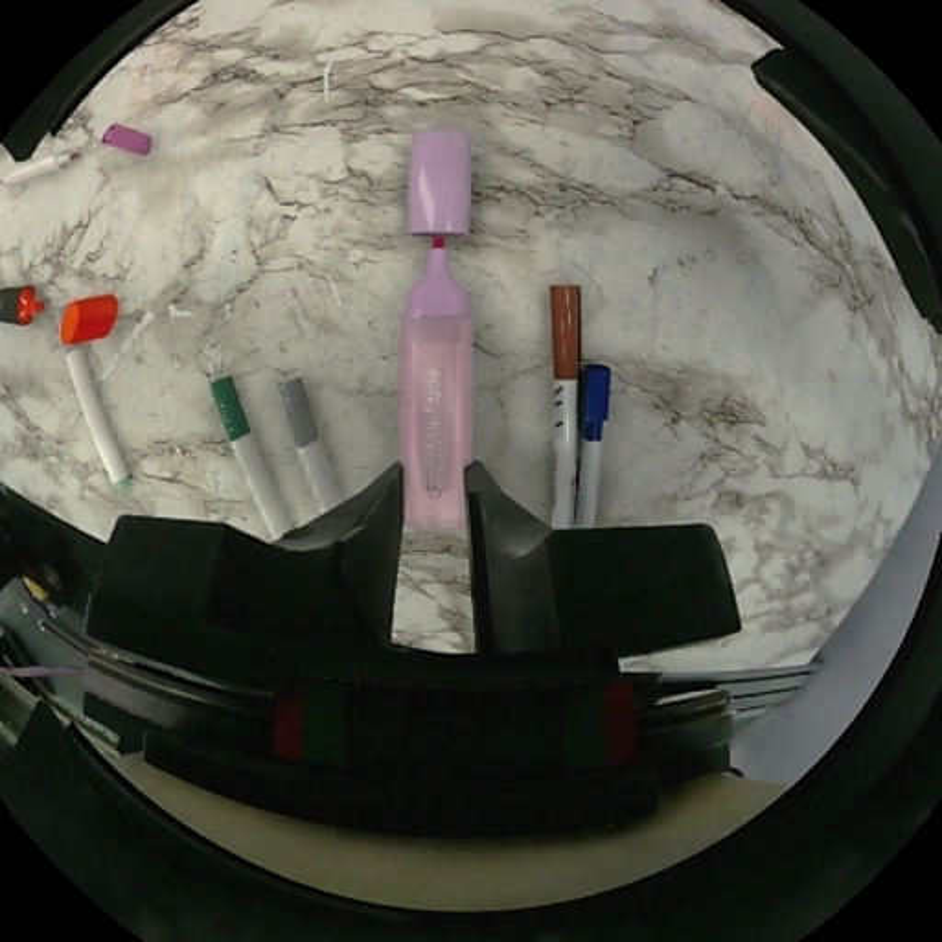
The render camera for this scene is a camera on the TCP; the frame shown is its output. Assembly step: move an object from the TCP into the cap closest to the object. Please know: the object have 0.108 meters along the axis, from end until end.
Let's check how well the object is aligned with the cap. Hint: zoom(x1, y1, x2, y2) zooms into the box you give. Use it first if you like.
zoom(320, 170, 510, 360)
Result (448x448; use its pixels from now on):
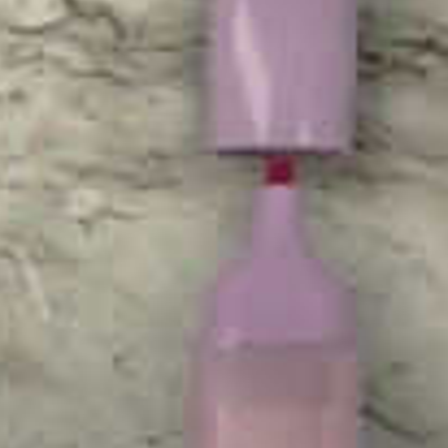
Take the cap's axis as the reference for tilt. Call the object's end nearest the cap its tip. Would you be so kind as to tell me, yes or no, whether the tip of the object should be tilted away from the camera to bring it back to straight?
No
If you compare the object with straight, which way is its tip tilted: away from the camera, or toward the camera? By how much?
Away from the camera, 13 degrees
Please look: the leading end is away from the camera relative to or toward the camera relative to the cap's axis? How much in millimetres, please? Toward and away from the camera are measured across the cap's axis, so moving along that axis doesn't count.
Unclear from this view: somewhere between 24.0 mm toward and 3.0 mm away. I'd look again from closer, or from another side.
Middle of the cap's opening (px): x=279, y=152
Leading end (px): x=280, y=157
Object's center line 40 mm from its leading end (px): x=275, y=408
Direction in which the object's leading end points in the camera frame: [0.02, -0.97, -0.26]
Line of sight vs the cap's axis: 83°
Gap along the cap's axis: 2.5 mm
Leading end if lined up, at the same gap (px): x=279, y=166
